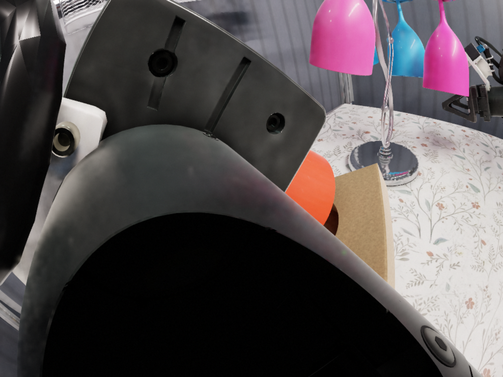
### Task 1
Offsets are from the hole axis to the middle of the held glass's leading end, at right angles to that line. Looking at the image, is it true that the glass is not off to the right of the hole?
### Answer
No

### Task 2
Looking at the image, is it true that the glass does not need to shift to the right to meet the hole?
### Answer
Yes

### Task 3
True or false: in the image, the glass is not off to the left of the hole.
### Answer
True

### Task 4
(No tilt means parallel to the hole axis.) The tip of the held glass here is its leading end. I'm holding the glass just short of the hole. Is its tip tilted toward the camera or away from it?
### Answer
Away from the camera.

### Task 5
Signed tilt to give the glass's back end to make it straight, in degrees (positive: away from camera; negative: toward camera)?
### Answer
+6°

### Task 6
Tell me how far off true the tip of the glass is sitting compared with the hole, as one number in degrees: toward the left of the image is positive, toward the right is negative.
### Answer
-22°
